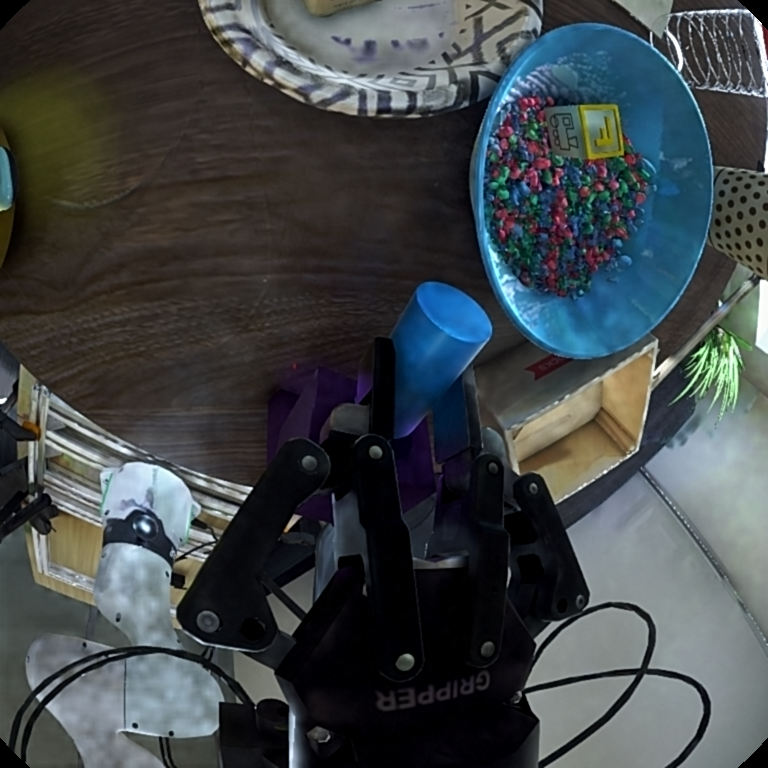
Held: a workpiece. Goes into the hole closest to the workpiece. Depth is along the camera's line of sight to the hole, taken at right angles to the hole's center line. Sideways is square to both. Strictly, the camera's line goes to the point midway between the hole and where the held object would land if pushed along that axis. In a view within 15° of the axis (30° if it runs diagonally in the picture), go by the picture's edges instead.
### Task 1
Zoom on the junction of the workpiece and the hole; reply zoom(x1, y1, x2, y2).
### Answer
zoom(300, 280, 570, 550)
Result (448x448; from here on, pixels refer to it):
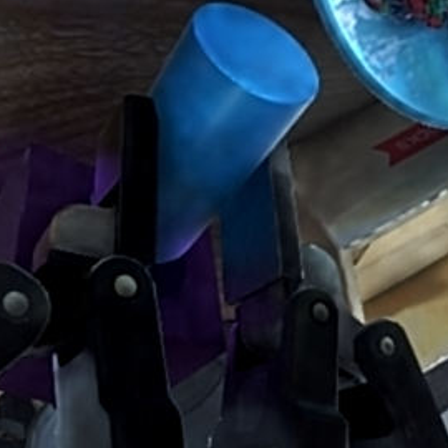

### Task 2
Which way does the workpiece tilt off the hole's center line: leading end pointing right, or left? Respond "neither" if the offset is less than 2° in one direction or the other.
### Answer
right

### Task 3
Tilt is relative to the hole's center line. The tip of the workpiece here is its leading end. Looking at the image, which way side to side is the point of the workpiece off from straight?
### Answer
Right

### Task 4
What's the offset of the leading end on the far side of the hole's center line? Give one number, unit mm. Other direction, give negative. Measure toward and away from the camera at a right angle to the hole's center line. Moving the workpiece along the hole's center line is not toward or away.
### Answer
5

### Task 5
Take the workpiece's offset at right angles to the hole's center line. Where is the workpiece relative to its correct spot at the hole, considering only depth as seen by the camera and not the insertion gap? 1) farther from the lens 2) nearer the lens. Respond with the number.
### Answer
1

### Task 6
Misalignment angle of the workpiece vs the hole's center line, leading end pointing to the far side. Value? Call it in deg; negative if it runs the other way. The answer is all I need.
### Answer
9

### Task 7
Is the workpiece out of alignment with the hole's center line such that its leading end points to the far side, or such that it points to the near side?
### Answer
far side

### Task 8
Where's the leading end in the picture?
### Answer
[142, 216]

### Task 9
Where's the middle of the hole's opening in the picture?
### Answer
[136, 246]

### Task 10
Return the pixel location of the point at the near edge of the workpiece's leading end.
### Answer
[112, 248]

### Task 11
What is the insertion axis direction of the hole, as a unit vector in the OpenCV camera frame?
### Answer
[-0.52, 0.62, 0.59]

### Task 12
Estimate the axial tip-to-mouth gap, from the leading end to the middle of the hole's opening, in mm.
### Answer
5
